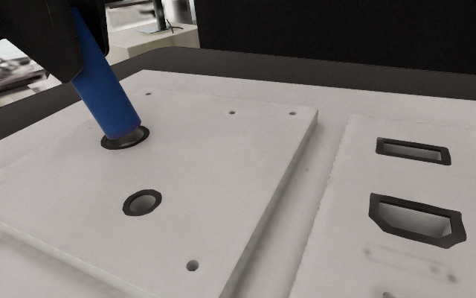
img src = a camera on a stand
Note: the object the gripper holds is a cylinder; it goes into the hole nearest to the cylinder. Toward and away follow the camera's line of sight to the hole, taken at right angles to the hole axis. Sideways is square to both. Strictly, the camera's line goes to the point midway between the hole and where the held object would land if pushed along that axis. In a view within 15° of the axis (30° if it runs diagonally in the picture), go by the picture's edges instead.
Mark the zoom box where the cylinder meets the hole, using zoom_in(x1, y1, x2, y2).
zoom_in(40, 40, 200, 200)
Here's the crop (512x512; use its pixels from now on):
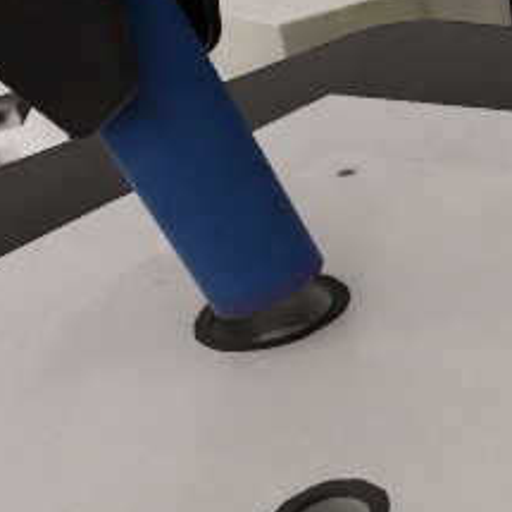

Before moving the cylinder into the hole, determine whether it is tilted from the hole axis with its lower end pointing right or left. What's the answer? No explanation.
Right

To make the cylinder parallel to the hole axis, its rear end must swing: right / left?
Right
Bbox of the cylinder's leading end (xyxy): [217, 257, 326, 321]
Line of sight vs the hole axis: 63°
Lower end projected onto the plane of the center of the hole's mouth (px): x=282, y=319

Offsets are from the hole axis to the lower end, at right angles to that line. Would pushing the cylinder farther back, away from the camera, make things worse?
No
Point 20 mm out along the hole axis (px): x=228, y=181

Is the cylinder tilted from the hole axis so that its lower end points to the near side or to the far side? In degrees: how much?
Near side, 9°

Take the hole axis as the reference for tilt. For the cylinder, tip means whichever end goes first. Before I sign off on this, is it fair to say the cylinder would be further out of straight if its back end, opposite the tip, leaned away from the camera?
Yes
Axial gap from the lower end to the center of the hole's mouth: 5 mm
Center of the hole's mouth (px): x=271, y=309
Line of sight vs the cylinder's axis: 73°
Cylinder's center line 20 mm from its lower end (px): x=192, y=157
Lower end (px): x=272, y=288
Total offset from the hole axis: 4 mm
